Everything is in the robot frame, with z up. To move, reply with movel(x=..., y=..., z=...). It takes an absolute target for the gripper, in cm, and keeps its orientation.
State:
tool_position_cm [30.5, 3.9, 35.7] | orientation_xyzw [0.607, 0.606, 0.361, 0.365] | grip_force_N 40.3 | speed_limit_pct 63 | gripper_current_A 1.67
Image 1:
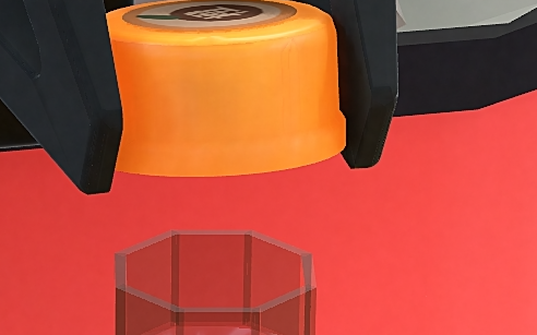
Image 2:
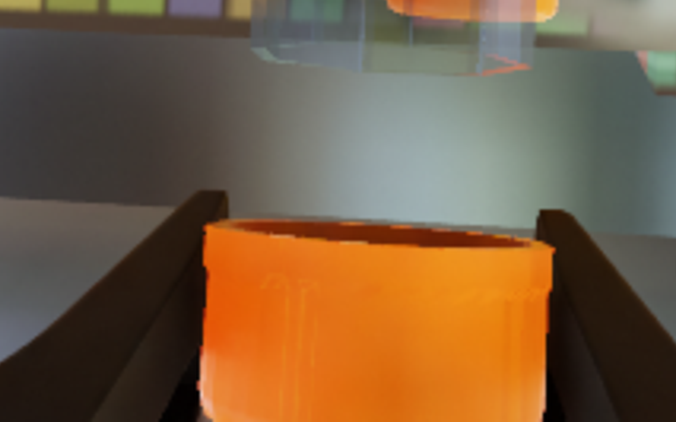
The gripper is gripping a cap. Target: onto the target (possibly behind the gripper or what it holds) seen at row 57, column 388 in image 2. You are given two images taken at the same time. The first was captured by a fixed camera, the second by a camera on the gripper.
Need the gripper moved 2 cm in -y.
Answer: movel(x=30.5, y=1.9, z=35.7)
